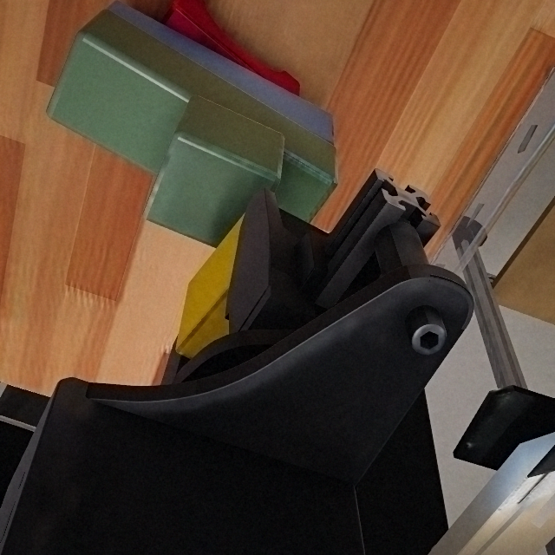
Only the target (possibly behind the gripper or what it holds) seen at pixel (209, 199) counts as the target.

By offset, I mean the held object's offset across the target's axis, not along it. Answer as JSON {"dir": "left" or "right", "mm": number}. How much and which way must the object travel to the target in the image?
{"dir": "left", "mm": 18.7}
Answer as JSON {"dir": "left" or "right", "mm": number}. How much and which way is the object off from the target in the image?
{"dir": "right", "mm": 18.7}
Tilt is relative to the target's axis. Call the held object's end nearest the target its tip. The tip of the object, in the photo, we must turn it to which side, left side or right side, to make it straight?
right
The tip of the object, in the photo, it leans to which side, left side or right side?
left
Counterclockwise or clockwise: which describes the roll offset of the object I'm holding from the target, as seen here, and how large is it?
Clockwise, 12°.
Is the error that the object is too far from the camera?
Yes
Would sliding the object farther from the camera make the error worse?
Yes
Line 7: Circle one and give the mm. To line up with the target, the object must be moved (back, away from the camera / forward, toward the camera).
Forward, toward the camera, 6.0 mm
